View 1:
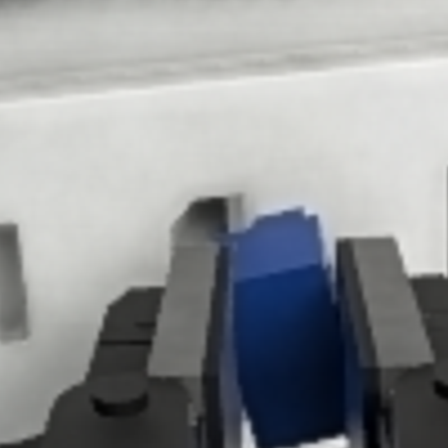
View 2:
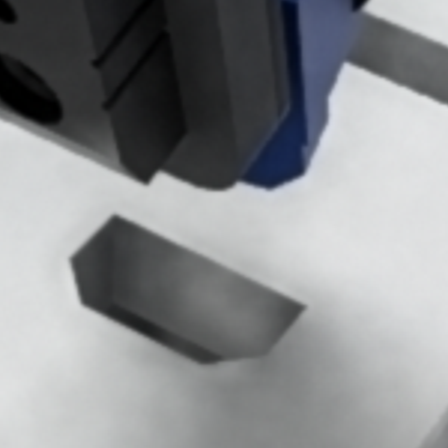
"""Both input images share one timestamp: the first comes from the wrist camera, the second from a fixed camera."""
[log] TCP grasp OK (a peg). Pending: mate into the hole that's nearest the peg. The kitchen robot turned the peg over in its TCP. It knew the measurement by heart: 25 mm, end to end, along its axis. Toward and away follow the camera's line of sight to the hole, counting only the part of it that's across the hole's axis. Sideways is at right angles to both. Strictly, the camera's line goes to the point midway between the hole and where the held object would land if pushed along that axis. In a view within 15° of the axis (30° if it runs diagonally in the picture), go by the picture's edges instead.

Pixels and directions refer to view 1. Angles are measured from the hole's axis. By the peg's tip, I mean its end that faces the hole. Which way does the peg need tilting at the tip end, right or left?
Left
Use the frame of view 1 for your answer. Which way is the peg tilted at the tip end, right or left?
Right
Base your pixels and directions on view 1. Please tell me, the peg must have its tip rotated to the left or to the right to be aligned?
To the left.
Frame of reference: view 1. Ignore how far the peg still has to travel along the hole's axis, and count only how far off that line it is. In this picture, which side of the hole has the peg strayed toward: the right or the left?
It has strayed toward the right.
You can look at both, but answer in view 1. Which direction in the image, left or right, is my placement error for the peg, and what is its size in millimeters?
Right, 7.9 mm
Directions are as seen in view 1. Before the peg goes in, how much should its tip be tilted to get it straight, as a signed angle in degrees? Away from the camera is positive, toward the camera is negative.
-6.6°
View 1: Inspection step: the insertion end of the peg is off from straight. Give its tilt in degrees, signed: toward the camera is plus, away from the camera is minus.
-6.6°
